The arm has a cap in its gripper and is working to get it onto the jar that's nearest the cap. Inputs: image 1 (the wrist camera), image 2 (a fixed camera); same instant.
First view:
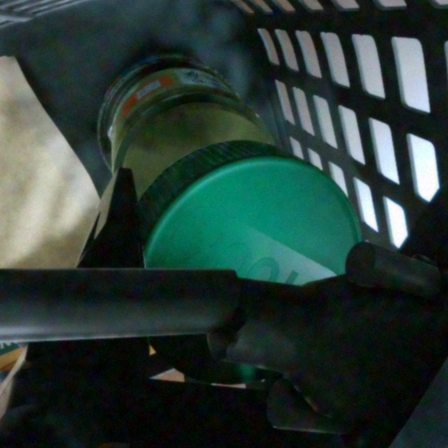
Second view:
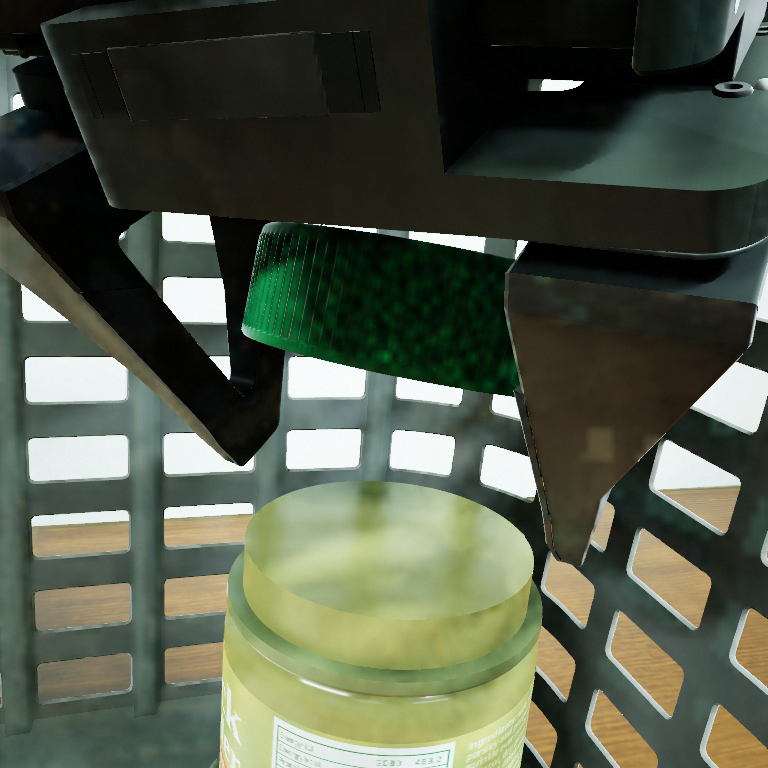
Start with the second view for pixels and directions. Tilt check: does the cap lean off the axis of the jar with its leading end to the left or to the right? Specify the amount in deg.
Left, 6.0 degrees

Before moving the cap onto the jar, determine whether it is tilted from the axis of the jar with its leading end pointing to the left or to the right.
Left

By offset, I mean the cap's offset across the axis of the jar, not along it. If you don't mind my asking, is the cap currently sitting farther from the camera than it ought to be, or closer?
closer

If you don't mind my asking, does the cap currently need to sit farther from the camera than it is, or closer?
farther

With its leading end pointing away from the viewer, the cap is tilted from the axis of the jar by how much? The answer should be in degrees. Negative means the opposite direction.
-9.0

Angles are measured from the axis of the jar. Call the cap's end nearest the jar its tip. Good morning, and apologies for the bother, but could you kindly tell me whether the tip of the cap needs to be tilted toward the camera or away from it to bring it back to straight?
Away

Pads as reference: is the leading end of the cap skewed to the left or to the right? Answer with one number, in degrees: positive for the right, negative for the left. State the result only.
-0.1
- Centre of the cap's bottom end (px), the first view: (234,248)
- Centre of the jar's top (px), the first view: (204,186)
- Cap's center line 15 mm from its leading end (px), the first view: (252,268)
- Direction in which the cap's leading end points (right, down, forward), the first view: [-0.35, -0.21, 0.91]
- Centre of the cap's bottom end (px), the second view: (419,362)
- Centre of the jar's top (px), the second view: (389,536)
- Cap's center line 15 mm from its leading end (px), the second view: (435,284)
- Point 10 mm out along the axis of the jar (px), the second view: (393,491)
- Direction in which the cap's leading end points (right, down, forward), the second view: [-0.18, 0.98, 0.12]
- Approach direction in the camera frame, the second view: [-0.07, 0.96, 0.27]
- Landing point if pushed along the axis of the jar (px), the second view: (403,546)
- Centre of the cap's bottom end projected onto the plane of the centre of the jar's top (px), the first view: (211,196)

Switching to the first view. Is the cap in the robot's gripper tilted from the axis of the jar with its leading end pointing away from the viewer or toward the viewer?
Away

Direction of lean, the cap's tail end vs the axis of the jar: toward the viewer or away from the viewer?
Toward

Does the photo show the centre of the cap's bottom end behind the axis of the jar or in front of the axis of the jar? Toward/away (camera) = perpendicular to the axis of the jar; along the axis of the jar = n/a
Behind

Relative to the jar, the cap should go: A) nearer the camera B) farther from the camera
A
